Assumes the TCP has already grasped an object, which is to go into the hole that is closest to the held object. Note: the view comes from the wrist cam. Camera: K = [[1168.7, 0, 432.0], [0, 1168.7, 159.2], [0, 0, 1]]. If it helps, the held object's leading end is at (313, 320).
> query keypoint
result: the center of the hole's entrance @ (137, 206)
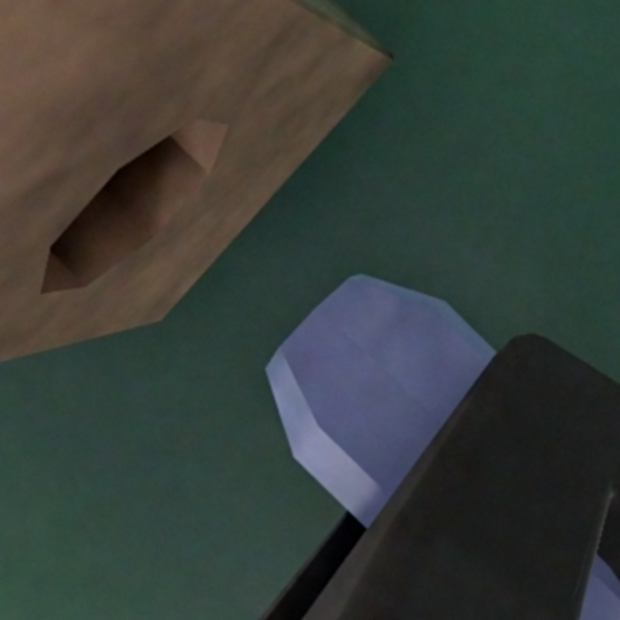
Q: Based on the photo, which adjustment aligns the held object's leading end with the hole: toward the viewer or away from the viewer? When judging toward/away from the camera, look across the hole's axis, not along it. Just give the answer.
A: Toward
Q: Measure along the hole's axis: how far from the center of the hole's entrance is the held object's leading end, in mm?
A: 15.3 mm
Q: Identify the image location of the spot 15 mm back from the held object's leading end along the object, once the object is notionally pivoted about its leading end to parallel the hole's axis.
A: (459, 463)
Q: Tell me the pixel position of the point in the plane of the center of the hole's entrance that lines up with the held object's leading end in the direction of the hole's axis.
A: (173, 182)
